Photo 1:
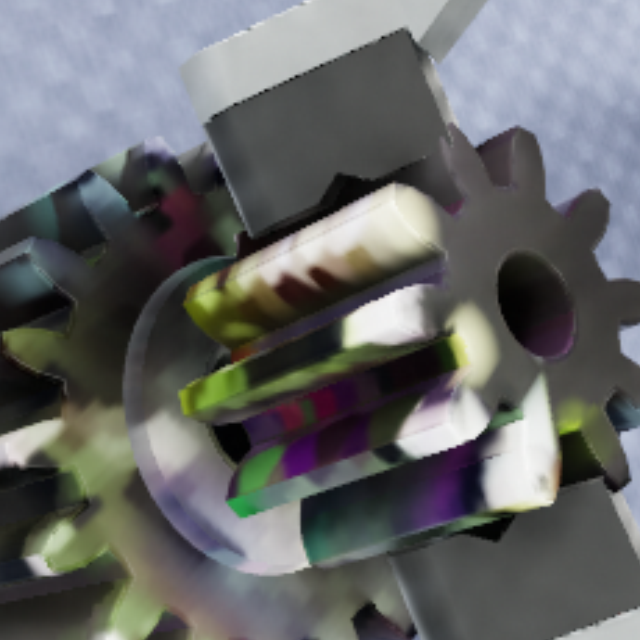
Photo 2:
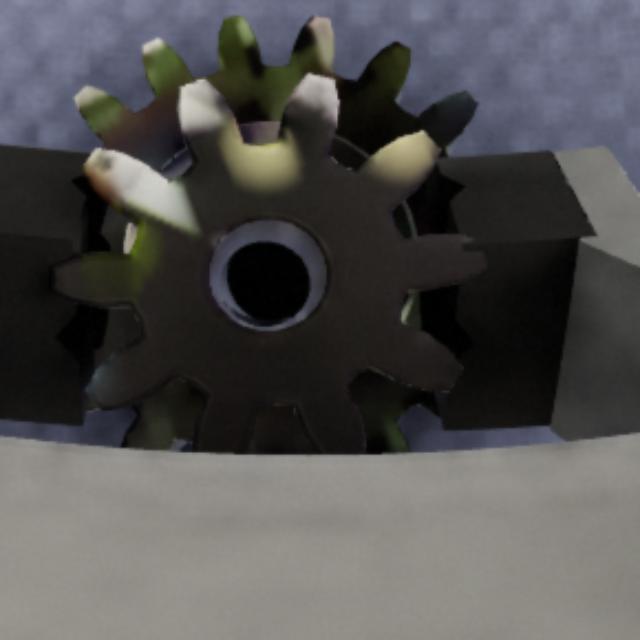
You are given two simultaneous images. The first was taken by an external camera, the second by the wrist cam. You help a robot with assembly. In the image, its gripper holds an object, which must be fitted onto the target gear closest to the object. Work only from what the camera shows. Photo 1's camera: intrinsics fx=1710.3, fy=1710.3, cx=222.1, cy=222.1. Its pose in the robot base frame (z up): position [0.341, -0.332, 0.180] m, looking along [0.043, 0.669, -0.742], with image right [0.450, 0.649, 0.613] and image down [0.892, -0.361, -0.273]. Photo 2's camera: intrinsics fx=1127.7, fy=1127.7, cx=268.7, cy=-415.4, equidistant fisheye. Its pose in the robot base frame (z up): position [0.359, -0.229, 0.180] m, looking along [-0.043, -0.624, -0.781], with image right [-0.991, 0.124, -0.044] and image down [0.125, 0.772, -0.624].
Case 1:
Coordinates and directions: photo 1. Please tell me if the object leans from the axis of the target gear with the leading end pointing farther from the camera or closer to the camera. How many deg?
closer, 1 degree
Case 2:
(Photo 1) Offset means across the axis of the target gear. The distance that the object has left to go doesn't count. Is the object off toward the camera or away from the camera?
away from the camera
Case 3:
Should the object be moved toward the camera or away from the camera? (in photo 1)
toward the camera
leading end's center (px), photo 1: (317, 392)
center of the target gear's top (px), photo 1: (269, 407)
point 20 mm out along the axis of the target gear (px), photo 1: (436, 356)
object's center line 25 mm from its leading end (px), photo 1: (537, 305)
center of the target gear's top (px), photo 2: (269, 257)
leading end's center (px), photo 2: (264, 284)
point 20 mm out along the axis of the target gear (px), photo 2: (257, 238)
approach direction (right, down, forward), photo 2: [0.04, 0.62, 0.78]
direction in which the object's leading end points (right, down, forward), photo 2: [-0.01, 0.60, 0.80]
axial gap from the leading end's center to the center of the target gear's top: 3 mm
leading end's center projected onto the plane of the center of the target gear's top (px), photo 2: (266, 285)
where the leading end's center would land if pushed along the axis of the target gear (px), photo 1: (292, 400)
